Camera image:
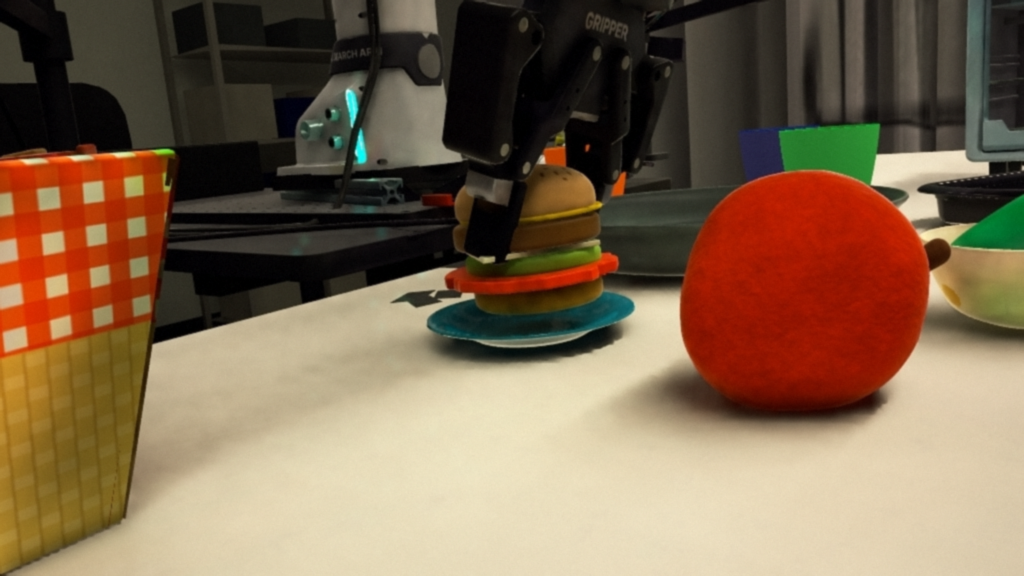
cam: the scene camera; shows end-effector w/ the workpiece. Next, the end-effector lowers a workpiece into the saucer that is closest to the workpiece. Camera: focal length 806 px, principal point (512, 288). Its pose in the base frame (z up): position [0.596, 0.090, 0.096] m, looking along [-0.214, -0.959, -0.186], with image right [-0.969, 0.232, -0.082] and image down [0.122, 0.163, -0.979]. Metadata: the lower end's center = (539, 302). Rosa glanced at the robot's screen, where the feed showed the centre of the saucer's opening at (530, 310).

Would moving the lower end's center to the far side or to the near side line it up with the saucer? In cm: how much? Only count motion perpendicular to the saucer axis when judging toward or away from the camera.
0.2 cm to the near side
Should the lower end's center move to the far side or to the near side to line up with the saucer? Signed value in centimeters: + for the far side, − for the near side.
-0.2
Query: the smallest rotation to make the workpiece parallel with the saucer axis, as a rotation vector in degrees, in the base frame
[-2, -1, 0]
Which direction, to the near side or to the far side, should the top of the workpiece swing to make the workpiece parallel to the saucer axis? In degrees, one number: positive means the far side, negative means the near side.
-1
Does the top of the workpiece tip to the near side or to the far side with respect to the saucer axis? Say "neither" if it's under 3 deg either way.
neither
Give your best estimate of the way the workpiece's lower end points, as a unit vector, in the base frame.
[-0.01, 0.03, -1.00]
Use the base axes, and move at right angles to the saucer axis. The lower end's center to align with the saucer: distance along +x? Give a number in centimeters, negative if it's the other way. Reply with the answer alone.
0.5
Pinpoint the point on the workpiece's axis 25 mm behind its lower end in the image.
(534, 251)
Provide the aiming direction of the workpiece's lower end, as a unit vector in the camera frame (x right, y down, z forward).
[0.10, 0.98, 0.16]
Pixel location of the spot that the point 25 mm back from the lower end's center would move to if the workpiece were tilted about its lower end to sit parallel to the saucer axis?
(535, 251)
